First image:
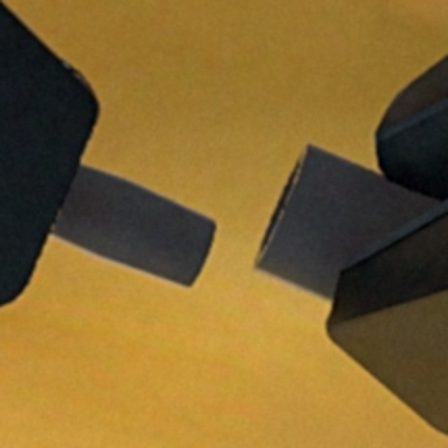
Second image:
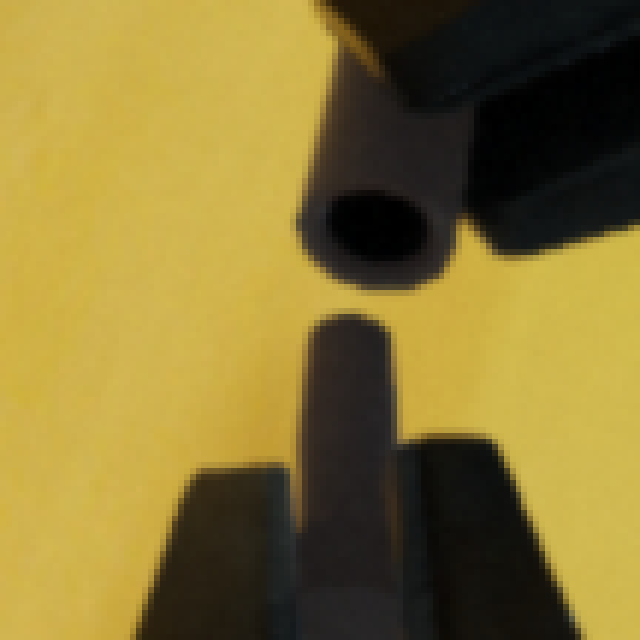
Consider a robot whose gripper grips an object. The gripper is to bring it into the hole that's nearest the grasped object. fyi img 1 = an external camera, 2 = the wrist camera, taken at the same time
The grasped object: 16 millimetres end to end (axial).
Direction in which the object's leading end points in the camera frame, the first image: [0.93, 0.37, 0.04]
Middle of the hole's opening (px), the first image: [281, 207]
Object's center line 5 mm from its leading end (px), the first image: [126, 224]
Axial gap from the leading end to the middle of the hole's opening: 3.3 mm
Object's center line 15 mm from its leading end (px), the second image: [346, 608]
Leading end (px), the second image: [349, 342]
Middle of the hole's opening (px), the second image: [376, 235]
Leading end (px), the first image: [201, 254]

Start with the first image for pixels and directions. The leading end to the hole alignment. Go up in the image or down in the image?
Up
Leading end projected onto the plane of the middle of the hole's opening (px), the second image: [359, 294]

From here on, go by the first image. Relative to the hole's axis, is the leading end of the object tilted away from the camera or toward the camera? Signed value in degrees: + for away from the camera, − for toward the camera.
+9
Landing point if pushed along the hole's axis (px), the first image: [250, 275]
